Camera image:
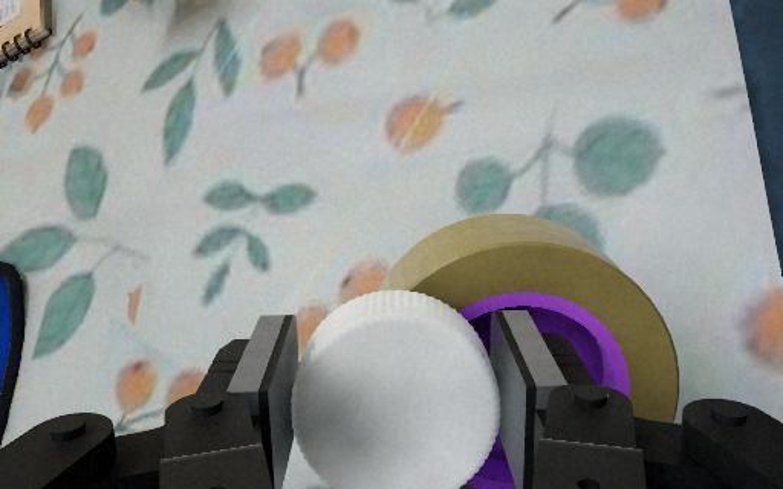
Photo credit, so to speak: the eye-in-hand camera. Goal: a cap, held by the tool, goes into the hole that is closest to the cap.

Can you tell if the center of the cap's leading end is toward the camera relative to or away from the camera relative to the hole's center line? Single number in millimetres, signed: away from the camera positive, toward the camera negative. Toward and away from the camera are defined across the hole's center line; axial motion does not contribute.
-9.8
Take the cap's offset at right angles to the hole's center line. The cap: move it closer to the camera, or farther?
Farther
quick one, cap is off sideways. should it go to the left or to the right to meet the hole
to the right
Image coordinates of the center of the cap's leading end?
(394, 382)
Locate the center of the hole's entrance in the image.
(519, 397)
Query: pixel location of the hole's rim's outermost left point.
(425, 414)
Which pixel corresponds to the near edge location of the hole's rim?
(503, 307)
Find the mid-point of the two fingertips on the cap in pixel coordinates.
(395, 367)
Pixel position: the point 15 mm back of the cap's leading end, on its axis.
(395, 411)
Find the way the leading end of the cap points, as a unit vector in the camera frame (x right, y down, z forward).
[-0.01, -0.19, 0.98]
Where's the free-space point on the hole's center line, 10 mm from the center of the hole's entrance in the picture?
(527, 418)
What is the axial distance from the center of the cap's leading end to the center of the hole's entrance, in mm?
2.6 mm
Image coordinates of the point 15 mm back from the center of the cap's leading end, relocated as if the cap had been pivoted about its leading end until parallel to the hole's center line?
(395, 415)
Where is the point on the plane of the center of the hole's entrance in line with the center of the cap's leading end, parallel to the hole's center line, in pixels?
(394, 377)
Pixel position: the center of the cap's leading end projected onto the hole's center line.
(521, 402)
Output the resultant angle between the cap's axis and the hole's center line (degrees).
3°
